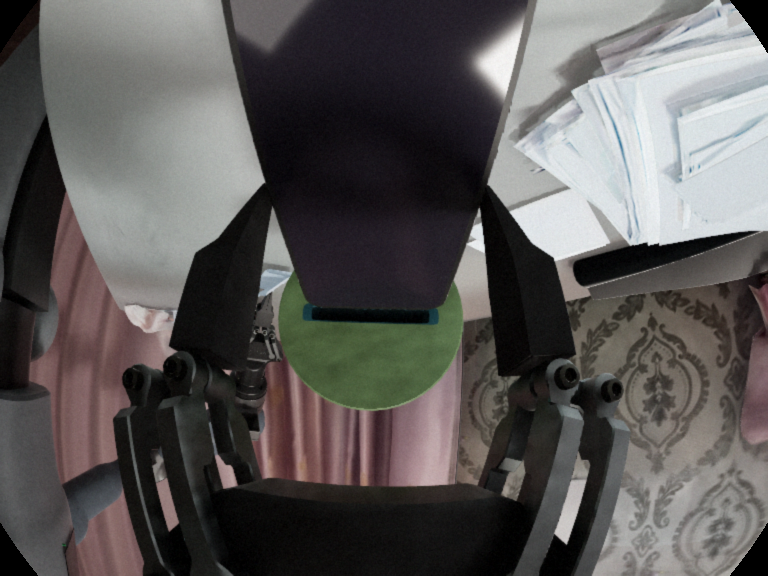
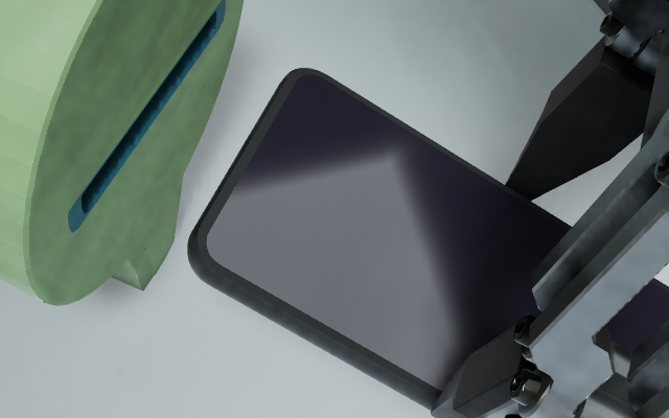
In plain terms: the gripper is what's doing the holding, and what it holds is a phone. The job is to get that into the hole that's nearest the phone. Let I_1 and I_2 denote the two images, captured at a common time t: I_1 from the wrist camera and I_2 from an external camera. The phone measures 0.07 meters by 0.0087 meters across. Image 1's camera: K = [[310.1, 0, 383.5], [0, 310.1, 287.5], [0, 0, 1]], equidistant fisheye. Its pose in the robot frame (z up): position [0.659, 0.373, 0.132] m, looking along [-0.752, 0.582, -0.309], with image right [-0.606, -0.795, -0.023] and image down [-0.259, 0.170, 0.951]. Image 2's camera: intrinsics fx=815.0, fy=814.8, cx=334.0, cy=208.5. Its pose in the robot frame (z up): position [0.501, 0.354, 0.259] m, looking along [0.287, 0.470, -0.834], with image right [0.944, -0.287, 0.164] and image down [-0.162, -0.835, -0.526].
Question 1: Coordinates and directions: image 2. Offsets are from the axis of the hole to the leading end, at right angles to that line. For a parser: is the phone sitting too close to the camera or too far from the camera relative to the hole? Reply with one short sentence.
It is too close to the camera.

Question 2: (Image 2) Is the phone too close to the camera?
Yes.

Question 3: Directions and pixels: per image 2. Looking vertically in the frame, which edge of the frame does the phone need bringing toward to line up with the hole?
The top edge

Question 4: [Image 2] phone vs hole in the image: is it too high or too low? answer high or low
low

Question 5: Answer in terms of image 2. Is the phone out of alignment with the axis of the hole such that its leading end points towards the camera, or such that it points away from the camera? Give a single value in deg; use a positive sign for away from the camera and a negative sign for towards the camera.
-12

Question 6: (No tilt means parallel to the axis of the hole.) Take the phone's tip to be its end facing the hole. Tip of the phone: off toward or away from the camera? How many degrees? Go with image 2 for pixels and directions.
Toward, 12°

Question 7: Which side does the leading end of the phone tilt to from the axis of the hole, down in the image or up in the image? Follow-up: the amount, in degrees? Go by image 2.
up, 8 deg

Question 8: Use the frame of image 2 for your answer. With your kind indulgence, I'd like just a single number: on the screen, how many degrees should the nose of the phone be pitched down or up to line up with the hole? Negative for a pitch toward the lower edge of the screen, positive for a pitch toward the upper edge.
-8°
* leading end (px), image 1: (375,303)
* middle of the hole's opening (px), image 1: (370,314)
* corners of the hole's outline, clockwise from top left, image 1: (312,304), (429,308), (429,323), (311,319)
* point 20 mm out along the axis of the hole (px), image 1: (369,305)
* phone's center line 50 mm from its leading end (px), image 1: (375,238)
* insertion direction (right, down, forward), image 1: [-0.03, 0.31, 0.95]
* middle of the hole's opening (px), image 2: (155,105)
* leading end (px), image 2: (238,151)
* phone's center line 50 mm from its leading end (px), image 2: (403,250)
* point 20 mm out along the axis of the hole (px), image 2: (225,135)
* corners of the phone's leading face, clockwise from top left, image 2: (291,63), (186,240), (178,253), (282,78)
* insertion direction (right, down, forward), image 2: [-0.92, -0.40, 0.07]
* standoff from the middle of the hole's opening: 25.2 mm
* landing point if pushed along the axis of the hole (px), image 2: (149,113)
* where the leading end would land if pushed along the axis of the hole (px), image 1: (375,314)
